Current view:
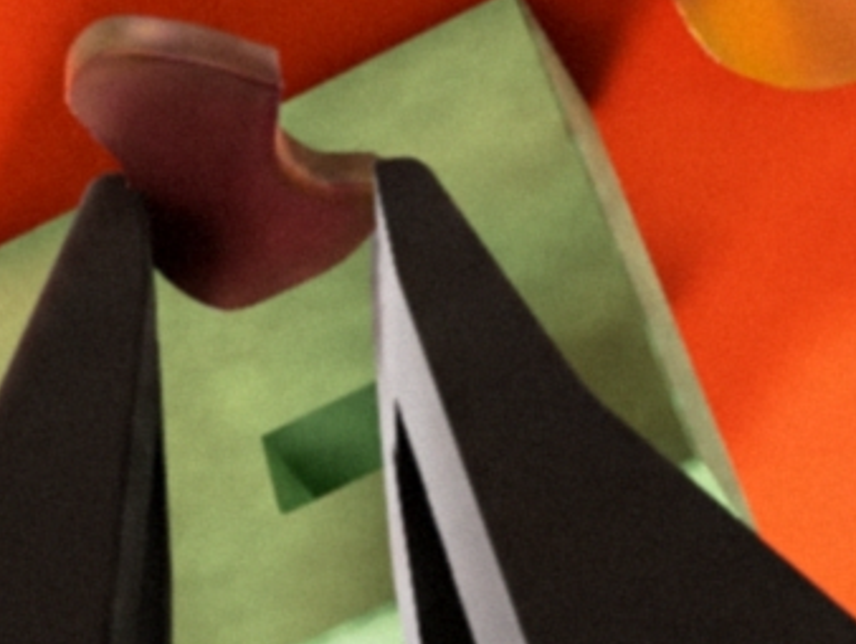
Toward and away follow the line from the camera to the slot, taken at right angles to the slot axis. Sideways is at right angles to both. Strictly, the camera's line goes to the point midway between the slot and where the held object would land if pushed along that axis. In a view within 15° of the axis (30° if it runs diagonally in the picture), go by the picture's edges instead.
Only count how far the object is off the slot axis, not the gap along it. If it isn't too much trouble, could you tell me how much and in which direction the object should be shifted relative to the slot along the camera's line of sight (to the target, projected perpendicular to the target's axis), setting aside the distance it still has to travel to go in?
6.6 mm away from the camera
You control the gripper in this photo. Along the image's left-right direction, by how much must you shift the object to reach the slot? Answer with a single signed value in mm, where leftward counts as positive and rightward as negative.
+2.2 mm
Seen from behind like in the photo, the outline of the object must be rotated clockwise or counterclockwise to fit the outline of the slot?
counterclockwise
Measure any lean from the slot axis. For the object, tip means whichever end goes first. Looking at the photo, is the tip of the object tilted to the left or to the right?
To the right.
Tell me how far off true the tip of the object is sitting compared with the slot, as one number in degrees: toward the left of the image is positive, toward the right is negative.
-2.6°
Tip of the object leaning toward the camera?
Yes
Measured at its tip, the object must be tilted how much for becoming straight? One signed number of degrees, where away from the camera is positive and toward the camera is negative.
+9.9°
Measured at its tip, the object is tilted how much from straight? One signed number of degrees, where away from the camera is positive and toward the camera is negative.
-9.9°
